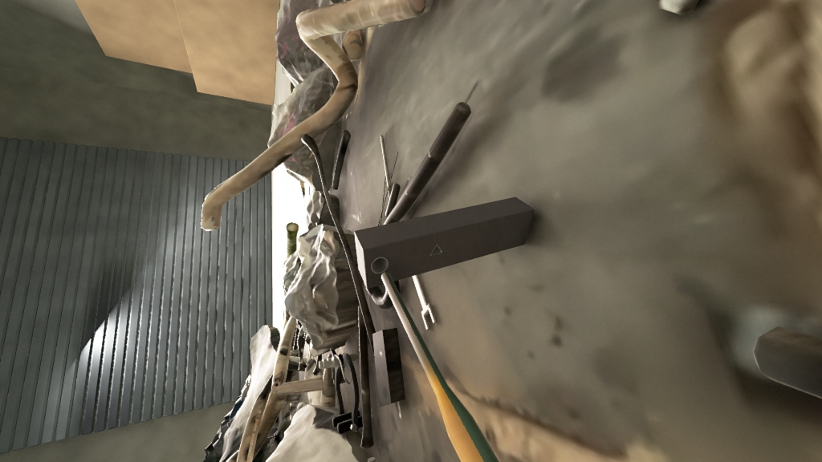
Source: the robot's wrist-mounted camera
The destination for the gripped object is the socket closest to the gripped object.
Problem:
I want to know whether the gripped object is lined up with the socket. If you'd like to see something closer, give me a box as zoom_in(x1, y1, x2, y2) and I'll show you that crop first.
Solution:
zoom_in(330, 220, 430, 320)
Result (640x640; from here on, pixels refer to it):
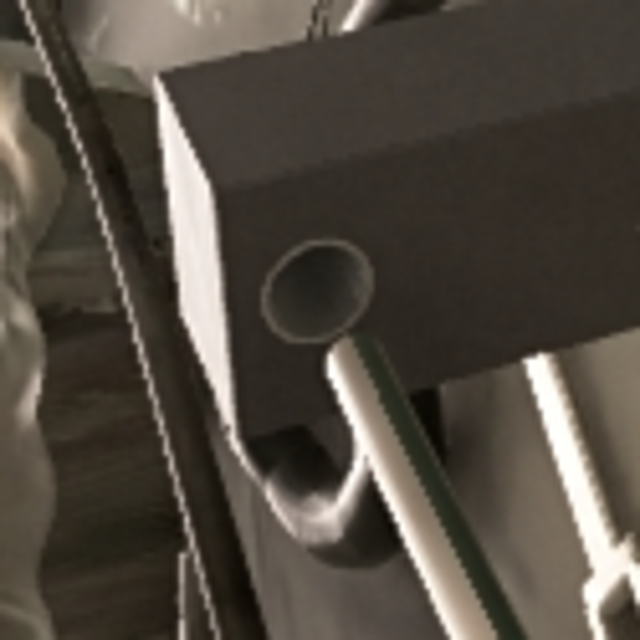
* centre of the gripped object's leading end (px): x=352, y=355
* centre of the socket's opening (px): x=317, y=292
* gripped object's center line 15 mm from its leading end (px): x=431, y=506
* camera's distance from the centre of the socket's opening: 14.2 cm
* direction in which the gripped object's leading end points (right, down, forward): [-0.40, -0.51, 0.76]
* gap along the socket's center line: 12.0 mm
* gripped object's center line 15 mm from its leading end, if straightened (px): x=430, y=506
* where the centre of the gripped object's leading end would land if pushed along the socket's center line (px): x=299, y=252

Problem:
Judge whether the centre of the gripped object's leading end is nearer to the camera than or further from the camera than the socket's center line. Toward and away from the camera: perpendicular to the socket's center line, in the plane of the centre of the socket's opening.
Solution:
nearer

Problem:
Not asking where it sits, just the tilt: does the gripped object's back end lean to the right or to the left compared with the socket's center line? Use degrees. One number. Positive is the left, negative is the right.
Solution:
0
